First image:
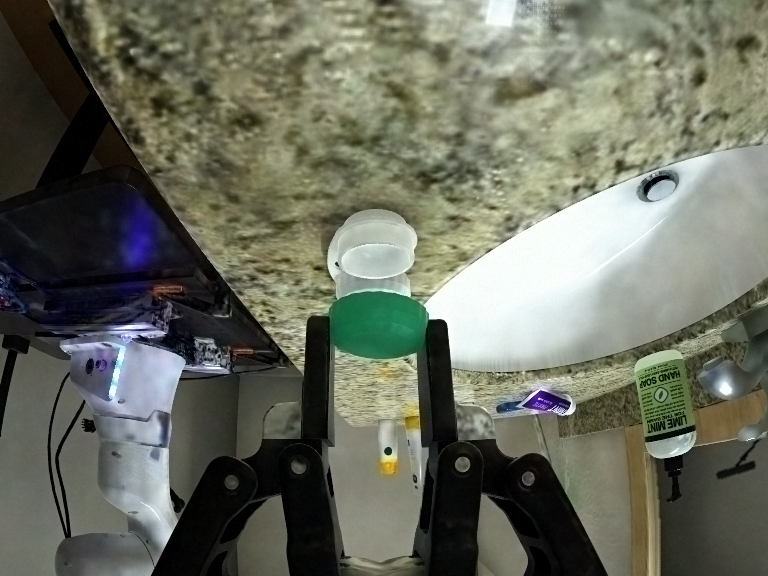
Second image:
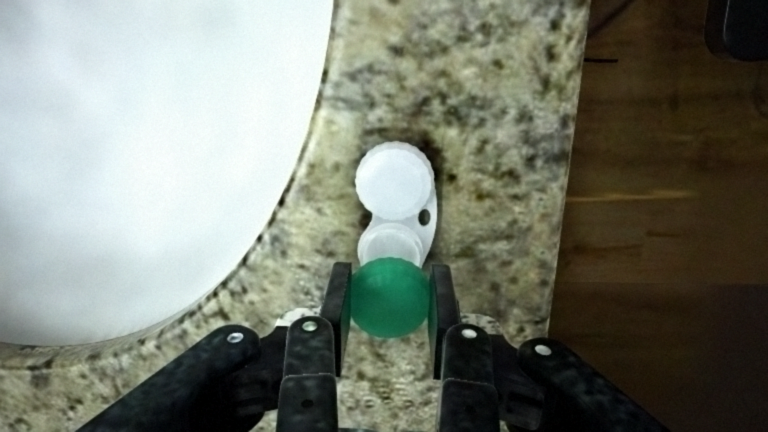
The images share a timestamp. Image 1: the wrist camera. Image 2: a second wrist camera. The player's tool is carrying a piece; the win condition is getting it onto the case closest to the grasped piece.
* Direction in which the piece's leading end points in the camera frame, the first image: [0.04, -0.85, 0.52]
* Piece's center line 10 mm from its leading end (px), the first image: [377, 345]
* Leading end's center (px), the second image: [388, 292]
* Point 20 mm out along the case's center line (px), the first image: [377, 315]
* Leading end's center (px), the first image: [378, 316]
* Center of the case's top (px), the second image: [391, 258]
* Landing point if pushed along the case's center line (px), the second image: [390, 267]
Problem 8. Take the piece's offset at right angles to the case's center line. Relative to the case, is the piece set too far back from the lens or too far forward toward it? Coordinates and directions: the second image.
Too far back from the lens, 4.1 mm.
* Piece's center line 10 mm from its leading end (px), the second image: [389, 309]
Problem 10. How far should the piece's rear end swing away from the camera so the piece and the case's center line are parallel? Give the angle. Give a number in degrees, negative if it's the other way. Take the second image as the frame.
-6
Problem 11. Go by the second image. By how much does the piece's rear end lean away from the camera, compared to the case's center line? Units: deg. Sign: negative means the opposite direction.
6
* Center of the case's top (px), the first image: [376, 261]
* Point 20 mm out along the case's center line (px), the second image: [389, 280]
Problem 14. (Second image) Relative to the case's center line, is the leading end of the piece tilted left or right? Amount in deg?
Left, 5 degrees
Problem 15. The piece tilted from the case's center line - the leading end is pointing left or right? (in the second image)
Left
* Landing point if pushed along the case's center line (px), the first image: [377, 256]
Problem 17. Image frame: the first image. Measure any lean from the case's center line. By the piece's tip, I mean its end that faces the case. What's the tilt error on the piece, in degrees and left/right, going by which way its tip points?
4° right
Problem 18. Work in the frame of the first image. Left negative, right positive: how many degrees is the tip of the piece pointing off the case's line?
4°
